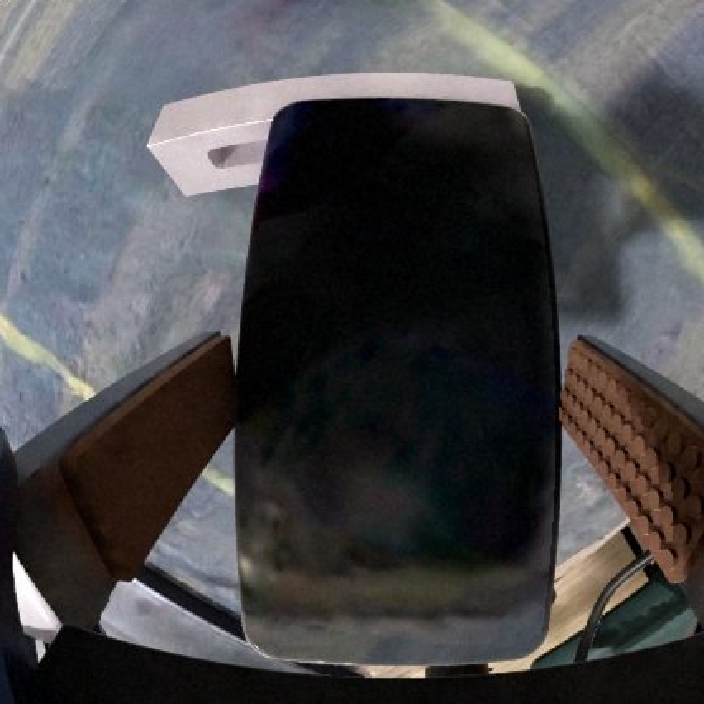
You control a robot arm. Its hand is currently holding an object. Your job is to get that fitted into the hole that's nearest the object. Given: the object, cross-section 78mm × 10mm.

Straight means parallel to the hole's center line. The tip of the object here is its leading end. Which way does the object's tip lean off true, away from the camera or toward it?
Toward
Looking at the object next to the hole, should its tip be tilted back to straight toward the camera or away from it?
Its tip should be tilted back away from the camera.
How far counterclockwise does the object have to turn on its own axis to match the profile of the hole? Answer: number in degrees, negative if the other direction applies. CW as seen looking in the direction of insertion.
0
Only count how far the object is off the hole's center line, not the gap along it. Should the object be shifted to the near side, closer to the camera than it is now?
No
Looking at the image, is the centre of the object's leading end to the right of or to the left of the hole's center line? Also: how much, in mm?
right, 28.0 mm
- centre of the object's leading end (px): x=401, y=103
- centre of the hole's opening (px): x=313, y=146
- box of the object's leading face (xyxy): [286, 99, 516, 121]
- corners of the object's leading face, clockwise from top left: x=286, y=99, x=516, y=104, x=510, y=121, x=291, y=117
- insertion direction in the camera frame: [0.00, -1.00, 0.06]
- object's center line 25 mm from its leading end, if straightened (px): x=402, y=158
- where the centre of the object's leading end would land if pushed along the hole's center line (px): x=401, y=97
